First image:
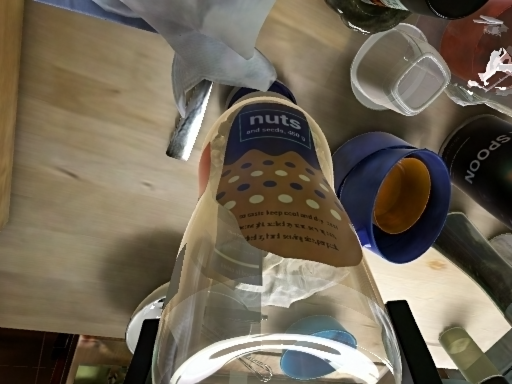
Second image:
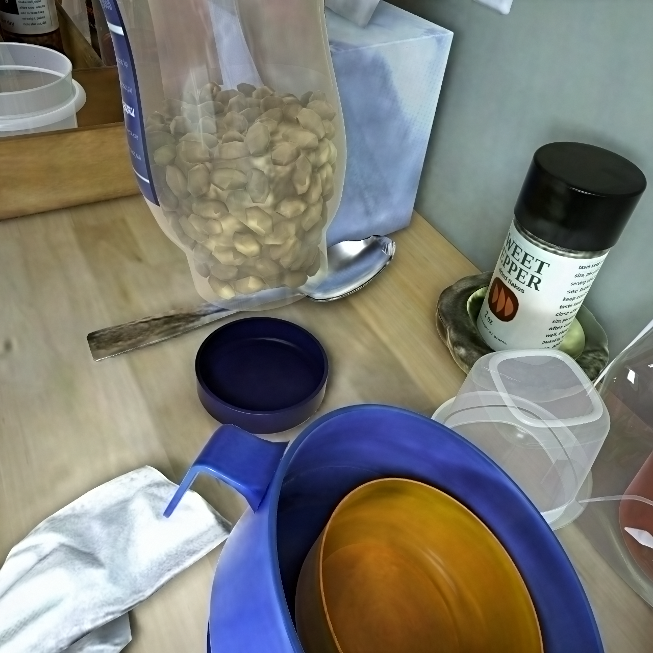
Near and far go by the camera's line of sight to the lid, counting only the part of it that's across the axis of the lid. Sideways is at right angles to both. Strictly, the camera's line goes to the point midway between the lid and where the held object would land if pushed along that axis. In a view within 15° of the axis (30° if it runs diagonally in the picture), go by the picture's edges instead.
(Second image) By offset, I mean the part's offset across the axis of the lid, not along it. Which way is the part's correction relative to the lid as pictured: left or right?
Right
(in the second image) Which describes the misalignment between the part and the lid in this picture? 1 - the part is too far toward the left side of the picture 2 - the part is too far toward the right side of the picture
1
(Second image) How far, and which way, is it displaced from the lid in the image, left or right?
3 mm left
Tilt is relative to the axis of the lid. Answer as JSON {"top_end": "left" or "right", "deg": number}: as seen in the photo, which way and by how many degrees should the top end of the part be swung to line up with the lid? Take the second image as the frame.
{"top_end": "right", "deg": 9}
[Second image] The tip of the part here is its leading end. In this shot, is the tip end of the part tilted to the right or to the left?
It's tilted to the right.
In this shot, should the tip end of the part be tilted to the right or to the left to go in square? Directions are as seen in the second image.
It should be tilted to the left.
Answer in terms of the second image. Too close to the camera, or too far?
Too far.
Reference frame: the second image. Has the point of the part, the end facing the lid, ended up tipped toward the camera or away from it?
Toward the camera
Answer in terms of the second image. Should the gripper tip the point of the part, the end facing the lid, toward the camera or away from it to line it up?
Away from it
